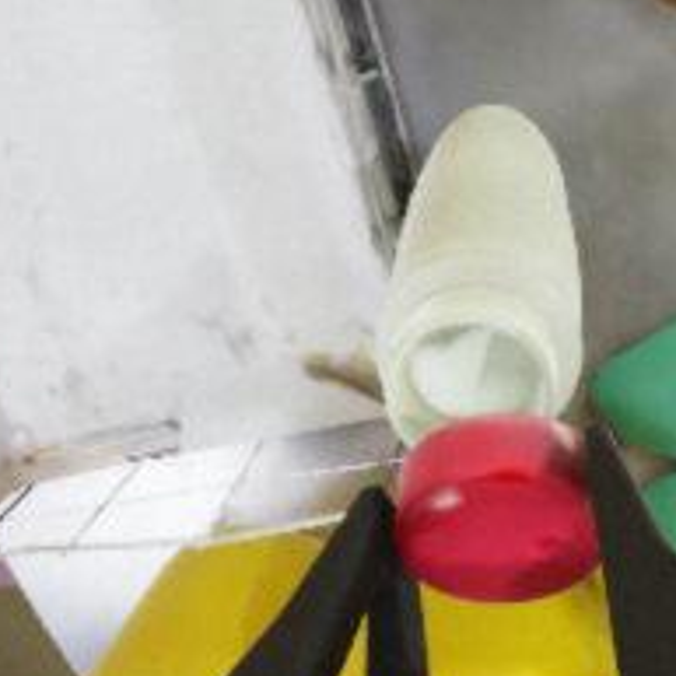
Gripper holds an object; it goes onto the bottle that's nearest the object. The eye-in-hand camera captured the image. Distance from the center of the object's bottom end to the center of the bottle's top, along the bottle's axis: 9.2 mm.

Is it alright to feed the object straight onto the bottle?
Not yet. Swing the object's back end 6° to the left and 16° nearer to the camera, pivoting on its leading end. Move the object 9 mm to the left and 13 mm nearer to the camera. Then guide it straight on.
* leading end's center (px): (502,488)
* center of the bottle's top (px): (468,396)
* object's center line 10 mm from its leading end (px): (504,531)
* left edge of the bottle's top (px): (381,384)
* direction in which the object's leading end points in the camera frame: [0.02, -0.59, 0.81]
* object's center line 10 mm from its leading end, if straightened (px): (500,519)
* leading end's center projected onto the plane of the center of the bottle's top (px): (504,464)
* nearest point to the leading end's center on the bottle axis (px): (464,417)
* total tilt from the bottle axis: 17°
